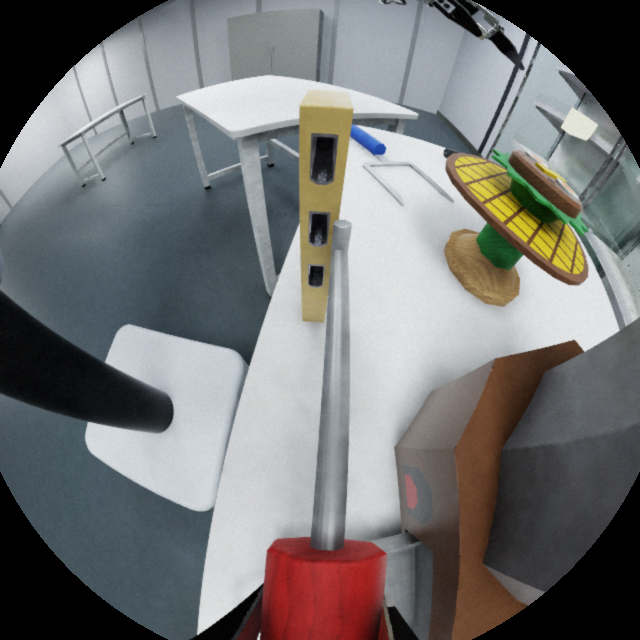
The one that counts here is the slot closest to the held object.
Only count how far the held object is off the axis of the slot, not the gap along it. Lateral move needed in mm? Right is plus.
-9.4 mm

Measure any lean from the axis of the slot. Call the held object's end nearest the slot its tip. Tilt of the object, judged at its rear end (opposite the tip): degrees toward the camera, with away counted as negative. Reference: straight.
12.2°

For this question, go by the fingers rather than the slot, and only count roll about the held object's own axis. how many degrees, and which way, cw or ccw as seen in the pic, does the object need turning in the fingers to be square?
7.2° ccw

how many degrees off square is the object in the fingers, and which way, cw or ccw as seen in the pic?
7.2° cw

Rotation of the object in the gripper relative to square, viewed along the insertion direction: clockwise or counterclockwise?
Clockwise
